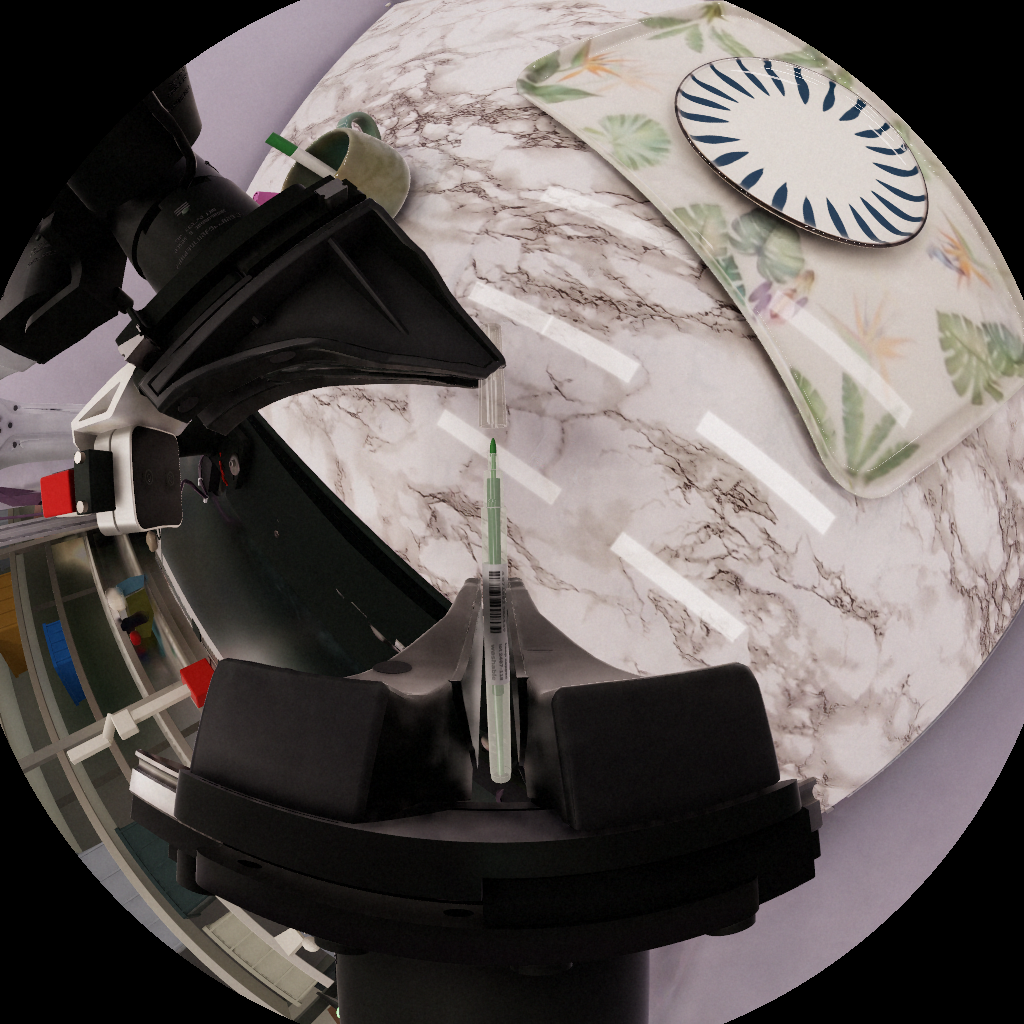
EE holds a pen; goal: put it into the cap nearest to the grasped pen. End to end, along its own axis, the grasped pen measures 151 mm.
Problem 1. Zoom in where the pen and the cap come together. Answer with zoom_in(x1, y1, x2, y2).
zoom_in(430, 400, 530, 500)
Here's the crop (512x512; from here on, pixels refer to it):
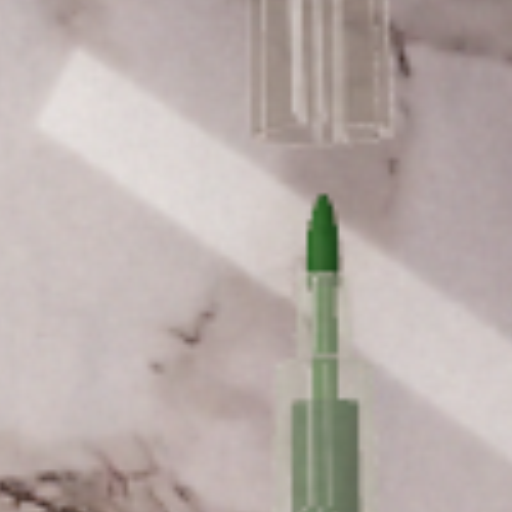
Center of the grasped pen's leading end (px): (322, 193)
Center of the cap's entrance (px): (321, 134)
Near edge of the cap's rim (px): (321, 124)
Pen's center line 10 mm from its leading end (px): (324, 323)
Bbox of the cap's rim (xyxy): [263, 124, 379, 144]
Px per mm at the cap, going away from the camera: 2.3
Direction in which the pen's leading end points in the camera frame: [-0.02, -1.00, 0.00]
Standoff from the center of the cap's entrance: 0.36 cm
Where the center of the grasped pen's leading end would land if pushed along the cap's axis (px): (321, 147)
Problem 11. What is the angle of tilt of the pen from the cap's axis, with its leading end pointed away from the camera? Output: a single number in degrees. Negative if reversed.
3
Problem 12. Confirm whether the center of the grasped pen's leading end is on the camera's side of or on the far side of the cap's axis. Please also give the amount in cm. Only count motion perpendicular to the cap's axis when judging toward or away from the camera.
Unclear from this view: somewhere between 0.00 cm and 1.00 cm to the far side. I'd look again from closer, or from another side.
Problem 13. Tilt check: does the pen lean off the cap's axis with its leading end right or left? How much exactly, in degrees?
1° right
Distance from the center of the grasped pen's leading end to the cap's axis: 0.56 cm
